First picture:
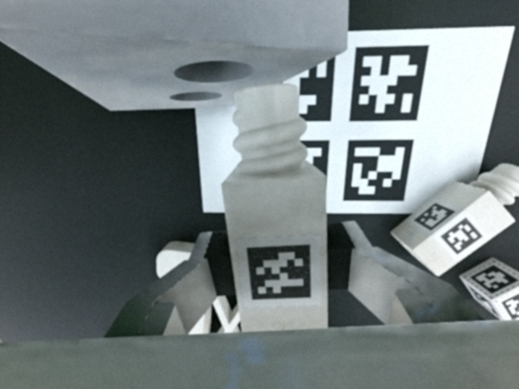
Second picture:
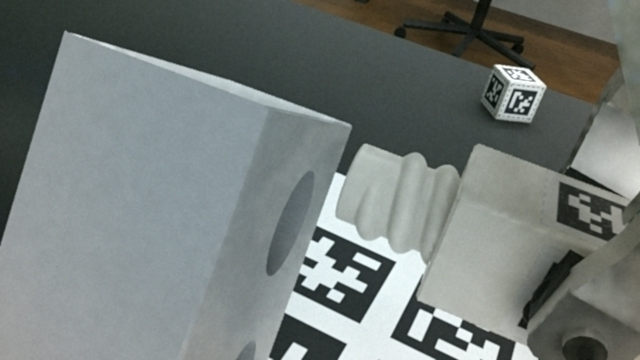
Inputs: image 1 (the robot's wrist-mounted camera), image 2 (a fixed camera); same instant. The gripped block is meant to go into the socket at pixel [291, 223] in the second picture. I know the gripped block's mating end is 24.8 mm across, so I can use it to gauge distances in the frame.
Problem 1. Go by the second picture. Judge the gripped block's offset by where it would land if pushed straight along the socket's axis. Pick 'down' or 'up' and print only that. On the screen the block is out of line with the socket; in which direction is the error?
up

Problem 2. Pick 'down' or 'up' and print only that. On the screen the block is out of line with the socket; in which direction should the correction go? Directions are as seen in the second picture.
down

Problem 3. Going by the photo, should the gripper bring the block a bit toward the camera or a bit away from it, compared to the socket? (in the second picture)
A bit toward the camera, 10.0 mm.
